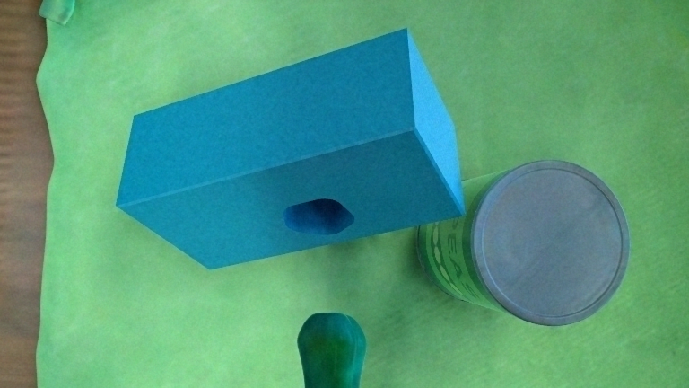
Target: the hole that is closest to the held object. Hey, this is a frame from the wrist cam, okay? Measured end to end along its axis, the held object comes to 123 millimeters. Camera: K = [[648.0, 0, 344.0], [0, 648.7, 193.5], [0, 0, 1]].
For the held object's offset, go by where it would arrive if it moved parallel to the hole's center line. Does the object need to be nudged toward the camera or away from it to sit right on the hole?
Toward it

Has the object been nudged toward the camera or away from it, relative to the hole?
Away from it

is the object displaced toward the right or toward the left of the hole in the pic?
toward the right

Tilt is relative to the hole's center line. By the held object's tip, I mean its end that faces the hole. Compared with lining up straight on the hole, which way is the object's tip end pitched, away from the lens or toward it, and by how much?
Toward the lens, 12°

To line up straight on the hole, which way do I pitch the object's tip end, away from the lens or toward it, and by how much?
Away from the lens, 12°

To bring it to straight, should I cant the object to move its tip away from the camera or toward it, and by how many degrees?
Tip away from the camera, 12°
